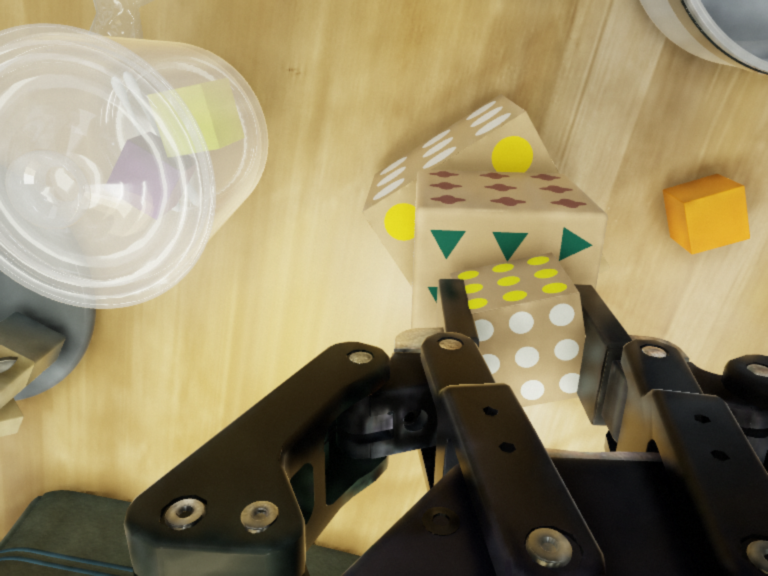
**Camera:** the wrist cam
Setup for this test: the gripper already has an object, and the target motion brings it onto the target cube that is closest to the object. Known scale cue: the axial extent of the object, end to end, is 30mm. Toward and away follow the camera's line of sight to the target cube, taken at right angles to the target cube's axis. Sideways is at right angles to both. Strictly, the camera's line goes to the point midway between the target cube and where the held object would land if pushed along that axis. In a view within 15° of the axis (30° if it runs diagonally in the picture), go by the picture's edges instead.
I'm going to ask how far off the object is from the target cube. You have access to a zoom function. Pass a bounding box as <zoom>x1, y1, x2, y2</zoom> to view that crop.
<zoom>340, 180, 690, 530</zoom>
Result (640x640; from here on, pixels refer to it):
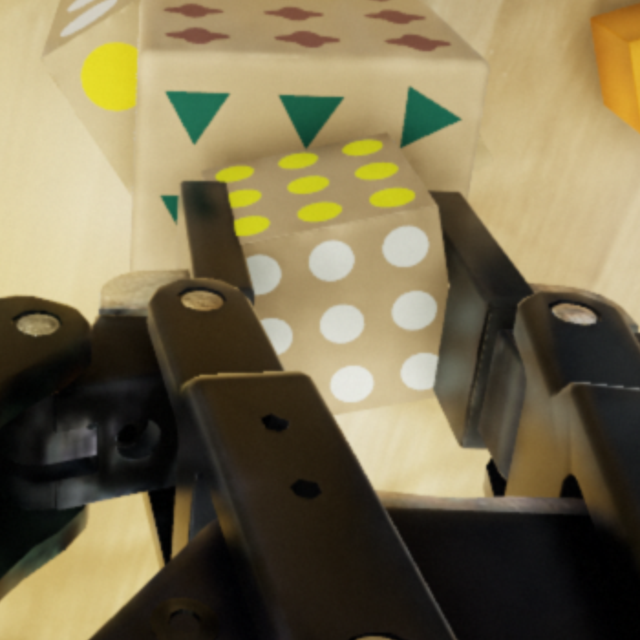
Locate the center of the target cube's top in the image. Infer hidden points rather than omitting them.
(299, 216)
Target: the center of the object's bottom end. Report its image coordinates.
(307, 234)
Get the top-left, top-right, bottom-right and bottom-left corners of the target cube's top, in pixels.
(140, 50), (494, 62), (441, 366), (128, 352)
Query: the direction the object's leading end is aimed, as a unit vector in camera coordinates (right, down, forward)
[0.04, -0.38, 0.92]
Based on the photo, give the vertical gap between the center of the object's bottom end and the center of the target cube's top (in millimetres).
1.9 mm
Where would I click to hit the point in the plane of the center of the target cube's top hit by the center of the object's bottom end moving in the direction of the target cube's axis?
(305, 229)
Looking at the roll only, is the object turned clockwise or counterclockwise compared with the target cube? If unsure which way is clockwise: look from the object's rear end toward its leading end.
Counterclockwise
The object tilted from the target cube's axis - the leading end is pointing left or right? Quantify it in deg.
Left, 1.1°
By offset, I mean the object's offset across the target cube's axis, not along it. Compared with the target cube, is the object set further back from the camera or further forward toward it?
Further back
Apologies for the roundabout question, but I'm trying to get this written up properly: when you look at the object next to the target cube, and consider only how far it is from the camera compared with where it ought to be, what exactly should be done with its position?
Move it closer to the camera
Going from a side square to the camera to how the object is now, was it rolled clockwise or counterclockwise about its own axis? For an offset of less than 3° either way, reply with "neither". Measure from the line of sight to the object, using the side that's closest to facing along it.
Clockwise
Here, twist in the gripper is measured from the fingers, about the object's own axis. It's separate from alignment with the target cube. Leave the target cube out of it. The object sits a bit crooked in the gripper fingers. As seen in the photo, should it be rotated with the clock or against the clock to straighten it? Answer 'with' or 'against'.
with
